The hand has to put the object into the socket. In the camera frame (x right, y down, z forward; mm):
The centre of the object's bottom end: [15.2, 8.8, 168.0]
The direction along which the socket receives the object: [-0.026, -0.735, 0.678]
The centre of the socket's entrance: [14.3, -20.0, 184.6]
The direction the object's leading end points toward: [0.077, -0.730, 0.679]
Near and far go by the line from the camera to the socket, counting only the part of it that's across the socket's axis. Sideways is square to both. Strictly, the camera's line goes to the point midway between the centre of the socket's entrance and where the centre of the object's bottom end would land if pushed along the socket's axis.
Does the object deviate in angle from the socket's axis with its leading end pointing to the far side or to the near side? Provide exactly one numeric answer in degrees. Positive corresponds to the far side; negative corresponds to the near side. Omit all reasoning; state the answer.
1
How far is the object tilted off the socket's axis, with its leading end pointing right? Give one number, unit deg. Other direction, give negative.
6
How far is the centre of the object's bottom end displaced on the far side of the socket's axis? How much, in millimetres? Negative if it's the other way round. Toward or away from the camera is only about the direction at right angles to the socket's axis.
7.2
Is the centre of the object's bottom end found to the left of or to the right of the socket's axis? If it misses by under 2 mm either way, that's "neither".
neither
